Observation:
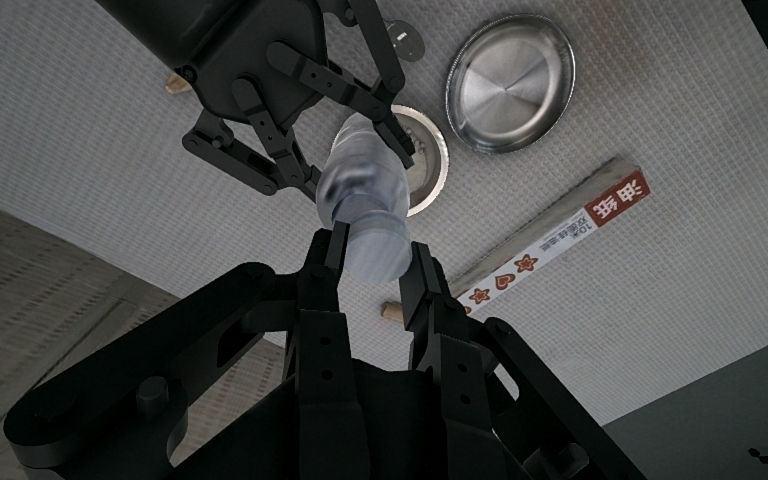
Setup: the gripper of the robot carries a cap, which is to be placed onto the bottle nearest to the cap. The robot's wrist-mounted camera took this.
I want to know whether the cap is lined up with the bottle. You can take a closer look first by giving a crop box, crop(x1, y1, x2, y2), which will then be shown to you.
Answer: crop(320, 150, 450, 280)
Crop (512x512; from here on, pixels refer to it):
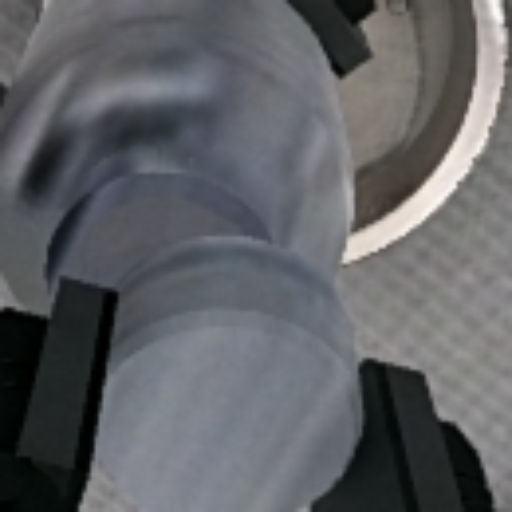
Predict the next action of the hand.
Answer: Swing the cap's tail end 4 degrees toward the camera, pivoting on its leading end. Move the cap 8.4 mm left. Then slide it straight on.
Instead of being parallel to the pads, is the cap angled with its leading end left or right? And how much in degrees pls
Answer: 0 degrees
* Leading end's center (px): (225, 346)
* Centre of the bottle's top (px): (158, 332)
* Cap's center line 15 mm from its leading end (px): (223, 424)
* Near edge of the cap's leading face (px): (233, 235)
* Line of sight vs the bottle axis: 31 degrees
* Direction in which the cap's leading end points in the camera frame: [0.00, -0.59, 0.81]
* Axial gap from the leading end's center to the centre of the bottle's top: 3.6 mm
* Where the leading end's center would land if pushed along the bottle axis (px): (225, 331)
